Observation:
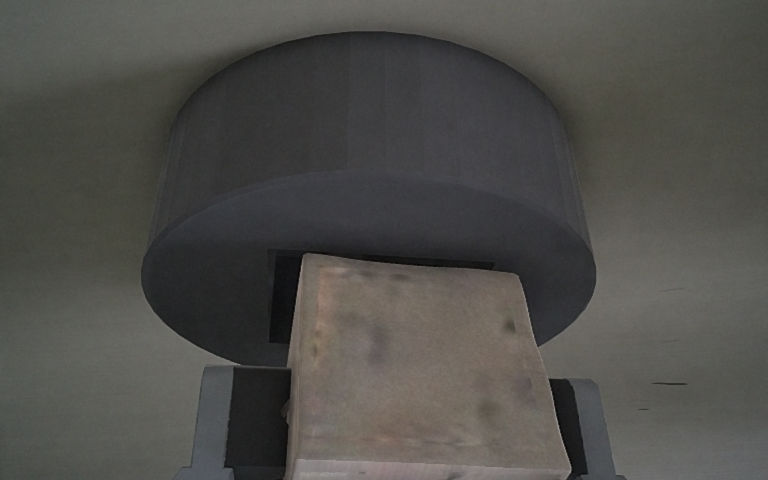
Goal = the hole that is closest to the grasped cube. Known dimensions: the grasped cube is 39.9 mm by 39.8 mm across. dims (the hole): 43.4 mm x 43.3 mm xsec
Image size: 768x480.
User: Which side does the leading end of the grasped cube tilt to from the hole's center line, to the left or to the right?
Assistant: Left

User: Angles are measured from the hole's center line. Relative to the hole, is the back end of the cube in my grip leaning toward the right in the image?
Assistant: Yes

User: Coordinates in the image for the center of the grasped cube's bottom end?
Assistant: [393, 331]

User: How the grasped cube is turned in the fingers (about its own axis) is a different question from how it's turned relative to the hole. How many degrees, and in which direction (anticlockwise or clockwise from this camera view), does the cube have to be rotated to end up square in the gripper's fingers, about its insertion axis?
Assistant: 2°, anticlockwise

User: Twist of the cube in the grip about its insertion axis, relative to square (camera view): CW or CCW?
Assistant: CW

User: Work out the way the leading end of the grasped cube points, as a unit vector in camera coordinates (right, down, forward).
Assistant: [-0.06, -0.68, 0.73]

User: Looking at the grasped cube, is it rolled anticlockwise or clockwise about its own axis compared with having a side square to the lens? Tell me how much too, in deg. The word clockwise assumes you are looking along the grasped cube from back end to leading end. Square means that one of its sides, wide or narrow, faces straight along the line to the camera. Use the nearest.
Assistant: Clockwise, 14°

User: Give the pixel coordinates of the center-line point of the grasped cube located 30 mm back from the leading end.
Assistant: [405, 471]

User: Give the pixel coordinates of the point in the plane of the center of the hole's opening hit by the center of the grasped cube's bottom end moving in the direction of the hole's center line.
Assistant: [392, 291]

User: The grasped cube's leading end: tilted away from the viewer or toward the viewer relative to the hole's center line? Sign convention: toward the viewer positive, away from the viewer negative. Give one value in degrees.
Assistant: -15

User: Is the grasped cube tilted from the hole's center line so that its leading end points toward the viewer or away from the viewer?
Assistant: Away

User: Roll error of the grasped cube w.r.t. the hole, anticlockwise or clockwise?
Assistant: Clockwise

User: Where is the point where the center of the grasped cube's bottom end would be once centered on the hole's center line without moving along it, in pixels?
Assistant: [370, 346]

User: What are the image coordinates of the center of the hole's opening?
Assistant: [370, 306]

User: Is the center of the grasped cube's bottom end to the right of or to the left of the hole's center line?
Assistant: Right

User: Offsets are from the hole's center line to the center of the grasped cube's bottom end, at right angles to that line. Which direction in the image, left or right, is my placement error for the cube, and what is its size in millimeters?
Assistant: Right, 4.7 mm

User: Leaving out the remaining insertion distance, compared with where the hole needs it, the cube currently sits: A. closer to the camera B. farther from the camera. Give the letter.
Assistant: A

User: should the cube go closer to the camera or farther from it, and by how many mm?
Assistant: farther from the camera, 7.0 mm
